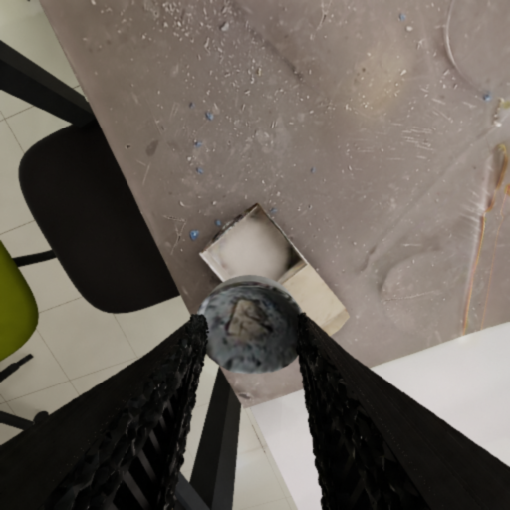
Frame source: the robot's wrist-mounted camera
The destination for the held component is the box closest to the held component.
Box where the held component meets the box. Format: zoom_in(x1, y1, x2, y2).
zoom_in(90, 140, 390, 440)
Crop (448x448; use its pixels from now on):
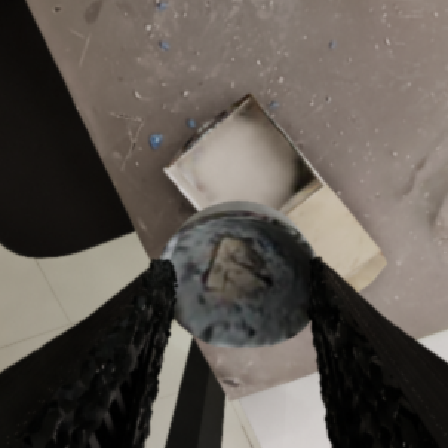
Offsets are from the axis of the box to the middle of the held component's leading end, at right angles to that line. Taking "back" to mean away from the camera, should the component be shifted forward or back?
forward
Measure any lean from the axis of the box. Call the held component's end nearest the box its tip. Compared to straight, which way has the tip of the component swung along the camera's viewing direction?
Toward the camera
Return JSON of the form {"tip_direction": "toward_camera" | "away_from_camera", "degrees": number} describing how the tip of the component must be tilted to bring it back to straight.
{"tip_direction": "away_from_camera", "degrees": 4}
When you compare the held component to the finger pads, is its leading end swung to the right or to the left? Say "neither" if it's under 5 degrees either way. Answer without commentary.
neither
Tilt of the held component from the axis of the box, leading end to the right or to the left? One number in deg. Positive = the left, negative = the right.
1
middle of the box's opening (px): (245, 178)
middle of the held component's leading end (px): (240, 263)
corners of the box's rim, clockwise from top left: (164, 169), (251, 95), (324, 186), (239, 252)
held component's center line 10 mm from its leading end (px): (239, 281)
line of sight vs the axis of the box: 13 degrees
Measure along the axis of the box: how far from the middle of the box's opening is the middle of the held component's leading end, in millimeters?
Hard to tell when looking along the axis: about 22 to 37 mm. A look from the side would help.
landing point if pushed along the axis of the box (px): (242, 227)
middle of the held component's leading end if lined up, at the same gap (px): (243, 200)
